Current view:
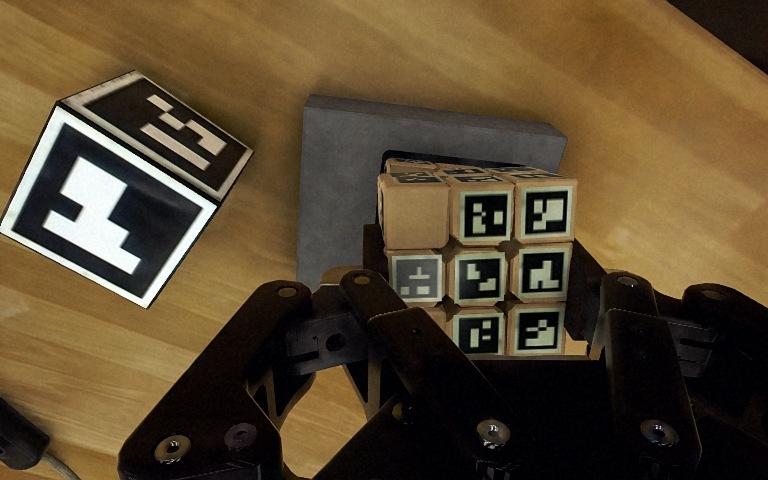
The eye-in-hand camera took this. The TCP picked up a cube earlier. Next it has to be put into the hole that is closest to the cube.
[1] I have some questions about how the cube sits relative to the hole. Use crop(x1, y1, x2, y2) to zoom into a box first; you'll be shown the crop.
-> crop(300, 110, 650, 460)
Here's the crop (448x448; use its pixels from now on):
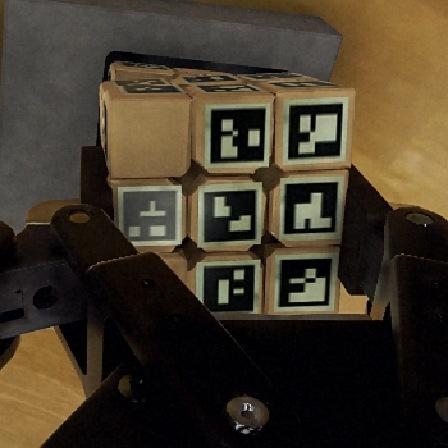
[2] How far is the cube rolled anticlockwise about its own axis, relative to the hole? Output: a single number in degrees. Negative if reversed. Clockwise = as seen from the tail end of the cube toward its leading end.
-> 1
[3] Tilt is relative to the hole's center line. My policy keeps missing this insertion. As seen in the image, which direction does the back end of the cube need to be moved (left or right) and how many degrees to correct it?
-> Left, 4 degrees
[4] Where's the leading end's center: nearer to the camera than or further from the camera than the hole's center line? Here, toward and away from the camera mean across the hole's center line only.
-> nearer
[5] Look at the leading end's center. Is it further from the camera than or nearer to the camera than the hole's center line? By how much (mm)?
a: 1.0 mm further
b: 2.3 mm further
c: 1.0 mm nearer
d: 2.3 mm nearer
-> c
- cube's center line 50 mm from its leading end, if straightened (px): [218, 252]
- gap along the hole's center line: 9.9 mm
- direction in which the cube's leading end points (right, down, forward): [-0.02, -0.25, 0.97]
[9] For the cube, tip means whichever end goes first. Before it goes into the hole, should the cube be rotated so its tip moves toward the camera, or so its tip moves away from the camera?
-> It should be rotated so its tip moves toward the camera.
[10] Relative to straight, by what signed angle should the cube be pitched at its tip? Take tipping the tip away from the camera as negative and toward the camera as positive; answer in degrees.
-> +14°
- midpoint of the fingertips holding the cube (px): [205, 174]
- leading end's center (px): [189, 157]
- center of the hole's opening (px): [185, 146]
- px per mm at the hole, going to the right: 3.0
